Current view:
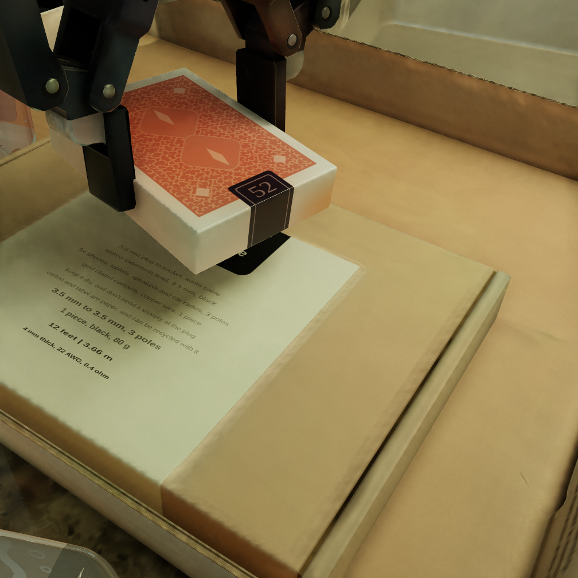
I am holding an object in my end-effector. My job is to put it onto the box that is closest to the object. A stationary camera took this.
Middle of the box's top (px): (172, 264)
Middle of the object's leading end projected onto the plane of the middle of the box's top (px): (191, 241)
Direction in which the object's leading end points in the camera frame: [-0.12, 0.72, 0.68]
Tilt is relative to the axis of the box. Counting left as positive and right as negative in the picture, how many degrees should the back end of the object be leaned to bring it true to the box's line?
3°
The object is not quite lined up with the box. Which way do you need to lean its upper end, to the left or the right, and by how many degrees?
To the left, 3°
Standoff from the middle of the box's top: 31 mm
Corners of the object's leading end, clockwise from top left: (50, 148), (184, 105), (330, 207), (195, 276)
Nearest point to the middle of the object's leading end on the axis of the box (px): (168, 199)
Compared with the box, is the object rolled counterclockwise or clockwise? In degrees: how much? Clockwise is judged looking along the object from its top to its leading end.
Clockwise, 14°
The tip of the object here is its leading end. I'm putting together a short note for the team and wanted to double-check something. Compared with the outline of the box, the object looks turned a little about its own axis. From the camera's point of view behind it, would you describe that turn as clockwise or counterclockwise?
Clockwise
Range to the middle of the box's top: 27.9 cm
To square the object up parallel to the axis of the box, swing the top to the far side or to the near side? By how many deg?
Far side, 3°
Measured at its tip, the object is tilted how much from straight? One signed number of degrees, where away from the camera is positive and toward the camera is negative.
+3°
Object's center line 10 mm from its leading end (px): (189, 155)
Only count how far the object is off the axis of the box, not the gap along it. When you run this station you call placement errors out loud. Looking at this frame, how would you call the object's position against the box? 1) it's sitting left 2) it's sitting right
2
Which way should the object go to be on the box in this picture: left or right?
left
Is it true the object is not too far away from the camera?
No
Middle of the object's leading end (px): (188, 177)
